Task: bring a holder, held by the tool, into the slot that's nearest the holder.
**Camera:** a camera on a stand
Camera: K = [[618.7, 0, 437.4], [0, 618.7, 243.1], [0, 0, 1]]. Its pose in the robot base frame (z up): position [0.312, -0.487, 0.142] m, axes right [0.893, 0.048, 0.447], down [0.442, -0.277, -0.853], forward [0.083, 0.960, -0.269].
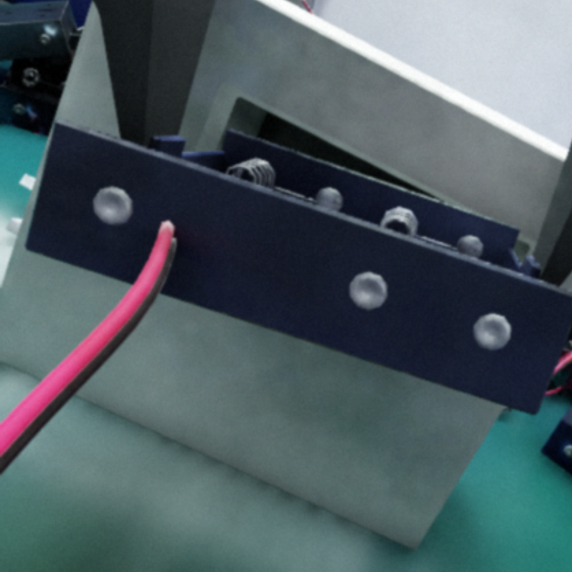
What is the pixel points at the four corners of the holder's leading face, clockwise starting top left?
x=230, y=128, x=519, y=227, x=494, y=296, x=209, y=200
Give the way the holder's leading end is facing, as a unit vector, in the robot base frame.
[0.01, 0.99, -0.12]
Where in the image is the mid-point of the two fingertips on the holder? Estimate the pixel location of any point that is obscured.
x=330, y=278
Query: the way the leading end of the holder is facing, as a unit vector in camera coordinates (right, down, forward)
[0.00, -0.16, 0.99]
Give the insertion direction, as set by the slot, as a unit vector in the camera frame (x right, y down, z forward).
[0.05, -0.28, 0.96]
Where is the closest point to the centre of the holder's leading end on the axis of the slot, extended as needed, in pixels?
x=365, y=218
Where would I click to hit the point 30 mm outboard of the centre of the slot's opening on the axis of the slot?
x=337, y=258
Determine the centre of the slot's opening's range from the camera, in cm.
13.2 cm
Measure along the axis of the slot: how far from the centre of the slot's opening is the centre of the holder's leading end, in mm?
2.2 mm
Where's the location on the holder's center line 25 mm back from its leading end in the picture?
x=347, y=231
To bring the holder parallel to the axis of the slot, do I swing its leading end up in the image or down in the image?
up
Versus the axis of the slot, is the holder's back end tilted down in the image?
no
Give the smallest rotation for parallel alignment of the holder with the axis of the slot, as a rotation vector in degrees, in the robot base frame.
[7, 0, 1]
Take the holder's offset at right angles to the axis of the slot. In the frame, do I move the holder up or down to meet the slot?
down
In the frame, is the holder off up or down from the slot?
up
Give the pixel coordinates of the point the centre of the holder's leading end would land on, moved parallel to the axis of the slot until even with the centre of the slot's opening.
x=366, y=211
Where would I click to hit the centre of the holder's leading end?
x=365, y=214
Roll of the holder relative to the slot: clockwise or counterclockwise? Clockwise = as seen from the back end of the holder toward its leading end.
counterclockwise
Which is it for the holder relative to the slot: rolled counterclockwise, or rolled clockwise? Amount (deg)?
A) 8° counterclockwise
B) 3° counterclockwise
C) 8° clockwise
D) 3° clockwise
A
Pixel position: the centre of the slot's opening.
x=366, y=215
